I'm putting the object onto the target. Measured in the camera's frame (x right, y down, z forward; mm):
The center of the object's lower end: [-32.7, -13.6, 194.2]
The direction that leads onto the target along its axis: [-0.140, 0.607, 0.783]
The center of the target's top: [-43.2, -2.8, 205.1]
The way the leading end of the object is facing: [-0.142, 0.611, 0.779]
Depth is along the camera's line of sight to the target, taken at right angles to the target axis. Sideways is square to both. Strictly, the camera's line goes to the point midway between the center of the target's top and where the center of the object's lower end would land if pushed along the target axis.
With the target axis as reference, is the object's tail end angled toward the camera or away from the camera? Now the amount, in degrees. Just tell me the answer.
away, 0.3°
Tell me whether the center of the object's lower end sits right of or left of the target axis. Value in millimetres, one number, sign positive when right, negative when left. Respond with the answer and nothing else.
8.4
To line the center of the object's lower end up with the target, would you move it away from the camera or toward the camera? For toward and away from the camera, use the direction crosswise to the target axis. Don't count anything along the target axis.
toward
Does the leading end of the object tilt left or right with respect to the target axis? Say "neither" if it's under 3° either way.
neither
